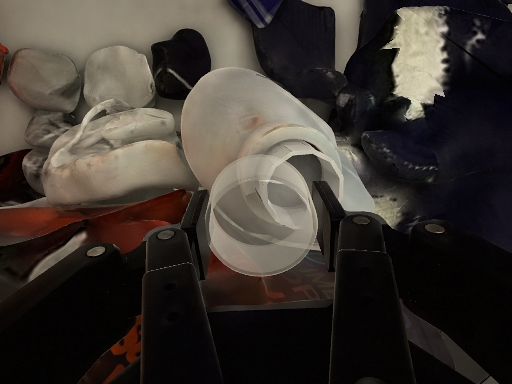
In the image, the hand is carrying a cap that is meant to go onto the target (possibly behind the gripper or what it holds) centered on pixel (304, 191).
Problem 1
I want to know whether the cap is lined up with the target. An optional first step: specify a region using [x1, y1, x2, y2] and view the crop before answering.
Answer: [150, 50, 410, 310]
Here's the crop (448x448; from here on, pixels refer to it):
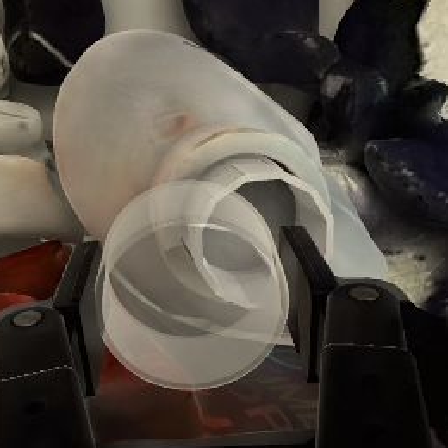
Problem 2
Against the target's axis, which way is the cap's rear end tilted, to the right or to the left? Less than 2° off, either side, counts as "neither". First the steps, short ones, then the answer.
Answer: Leading end at (189, 264)
20 mm back along its center line: (192, 298)
If it were straight, that would be at (199, 291)
The difference has a component of 7.5 px to the left
At about 4.3 px/mm, that's 7.5 / 4.3 = 1.7 mm
Its rear end leans asin(1.7 / 20) = 5° that way, so its leading end points to the right
So: left
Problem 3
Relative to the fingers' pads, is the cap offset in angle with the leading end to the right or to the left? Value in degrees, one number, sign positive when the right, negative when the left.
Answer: 0
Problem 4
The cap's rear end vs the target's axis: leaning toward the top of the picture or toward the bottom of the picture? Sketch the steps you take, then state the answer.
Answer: Leading end at (189, 264)
20 mm back along its center line: (192, 298)
If it were straight, that would be at (199, 291)
The difference has a component of 7.4 px toward the bottom of the picture
At about 4.05 px/mm, that's 7.4 / 4.05 = 1.8 mm
Its rear end leans asin(1.8 / 20) = 5° that way, so its leading end points toward the top of the picture
So: down
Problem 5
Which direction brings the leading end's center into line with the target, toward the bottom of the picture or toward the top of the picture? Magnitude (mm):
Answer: 3.7 mm up
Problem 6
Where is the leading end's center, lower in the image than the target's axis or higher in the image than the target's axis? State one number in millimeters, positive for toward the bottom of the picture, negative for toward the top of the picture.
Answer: 3.7
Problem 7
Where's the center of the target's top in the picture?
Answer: (265, 243)
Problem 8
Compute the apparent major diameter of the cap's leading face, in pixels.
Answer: 172
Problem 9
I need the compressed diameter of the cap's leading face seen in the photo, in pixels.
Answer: 159
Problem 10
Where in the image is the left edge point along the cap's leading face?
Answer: (102, 264)
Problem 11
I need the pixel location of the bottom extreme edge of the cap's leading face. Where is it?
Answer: (189, 339)
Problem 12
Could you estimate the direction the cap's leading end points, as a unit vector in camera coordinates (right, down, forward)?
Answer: [-0.02, -0.37, 0.93]
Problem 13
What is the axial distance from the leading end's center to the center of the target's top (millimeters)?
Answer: 5.4
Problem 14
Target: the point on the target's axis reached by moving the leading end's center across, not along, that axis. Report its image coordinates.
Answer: (270, 248)
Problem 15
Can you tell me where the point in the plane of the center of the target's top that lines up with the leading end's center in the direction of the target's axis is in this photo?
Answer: (187, 258)
